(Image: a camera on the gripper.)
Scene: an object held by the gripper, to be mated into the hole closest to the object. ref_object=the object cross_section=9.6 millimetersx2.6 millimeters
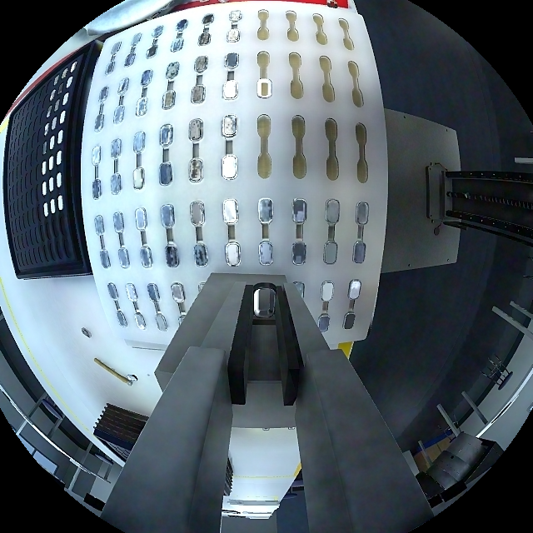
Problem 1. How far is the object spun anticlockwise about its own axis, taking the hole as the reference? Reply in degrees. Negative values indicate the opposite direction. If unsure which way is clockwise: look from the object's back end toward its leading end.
2

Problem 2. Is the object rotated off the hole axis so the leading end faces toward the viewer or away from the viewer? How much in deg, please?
Away, 11°

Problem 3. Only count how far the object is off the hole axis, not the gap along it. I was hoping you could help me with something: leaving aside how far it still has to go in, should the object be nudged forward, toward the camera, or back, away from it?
forward

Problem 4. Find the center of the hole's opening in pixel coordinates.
(263, 322)

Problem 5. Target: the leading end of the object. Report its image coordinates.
(263, 316)

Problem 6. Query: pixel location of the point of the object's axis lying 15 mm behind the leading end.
(264, 286)

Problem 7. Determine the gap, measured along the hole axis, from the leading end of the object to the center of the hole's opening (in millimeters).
1.2 mm

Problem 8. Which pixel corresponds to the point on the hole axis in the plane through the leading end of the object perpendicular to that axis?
(263, 319)

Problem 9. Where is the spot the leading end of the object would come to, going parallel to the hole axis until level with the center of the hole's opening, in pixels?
(263, 319)
